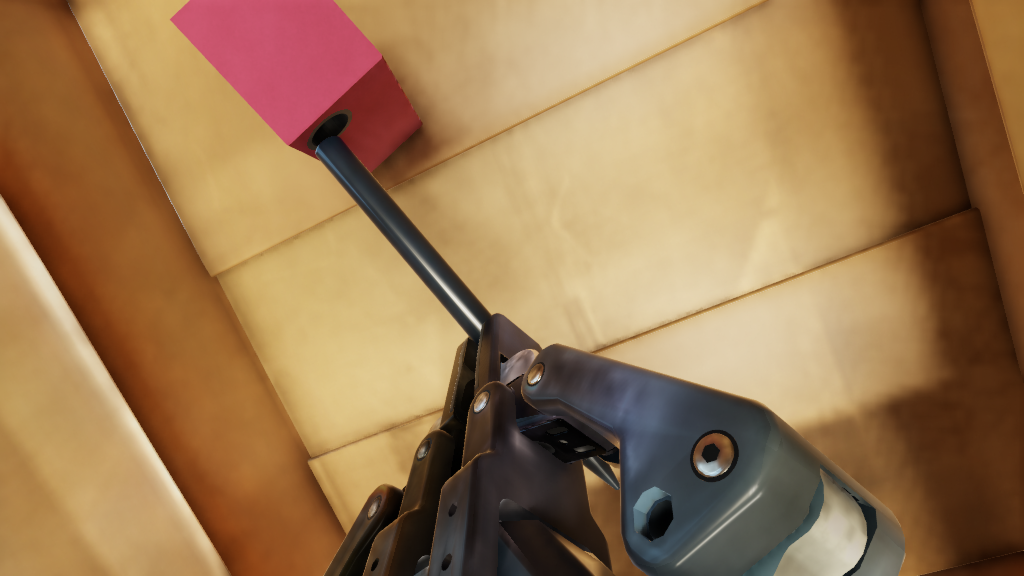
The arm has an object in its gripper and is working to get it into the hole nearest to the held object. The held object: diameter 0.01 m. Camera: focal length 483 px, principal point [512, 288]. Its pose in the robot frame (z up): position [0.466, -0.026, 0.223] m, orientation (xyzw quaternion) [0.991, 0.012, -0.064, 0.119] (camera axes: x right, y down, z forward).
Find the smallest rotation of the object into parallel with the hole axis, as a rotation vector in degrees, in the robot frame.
[6, 6, -1]

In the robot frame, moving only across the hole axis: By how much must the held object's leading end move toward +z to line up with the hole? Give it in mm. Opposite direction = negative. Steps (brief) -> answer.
Move to the right ≈ 4.2 mm, along [0.69, 0.65, -0.32]
Move away from the viewer ≈ -1.8 mm, along [-0.23, -0.22, -0.95]
z: 4.2 × -0.32 + -1.8 × -0.95 = 0.4 mm
Answer: 0.4

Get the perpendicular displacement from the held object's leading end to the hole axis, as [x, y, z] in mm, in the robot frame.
[3.3, 3.1, 0.3]

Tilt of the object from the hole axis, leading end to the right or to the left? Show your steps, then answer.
Leading end at [328, 146]
50 mm back along its center line: [425, 261]
If it were straight, that would be at [432, 259]
The difference has a component of 5.8 px to the left
At about 3.05 px/mm, that's 5.8 / 3.05 = 1.9 mm
Its tail end leans asin(1.9 / 50) = 2° that way, so its leading end points to the right
Answer: right

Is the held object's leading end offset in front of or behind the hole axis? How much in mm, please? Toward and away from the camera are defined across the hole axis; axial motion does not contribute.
behind, 1.8 mm

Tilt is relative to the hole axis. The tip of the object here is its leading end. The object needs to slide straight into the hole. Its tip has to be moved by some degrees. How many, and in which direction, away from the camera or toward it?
9 degrees, toward the camera.

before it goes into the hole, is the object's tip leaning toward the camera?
no
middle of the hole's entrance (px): [330, 130]
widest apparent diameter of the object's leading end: 31 px
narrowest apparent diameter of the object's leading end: 16 px
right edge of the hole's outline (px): [347, 115]
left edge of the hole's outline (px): [313, 144]
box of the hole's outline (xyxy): [312, 113, 348, 145]
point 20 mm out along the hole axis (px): [373, 176]
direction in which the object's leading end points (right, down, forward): [-0.65, -0.76, 0.06]
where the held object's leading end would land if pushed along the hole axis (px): [322, 139]
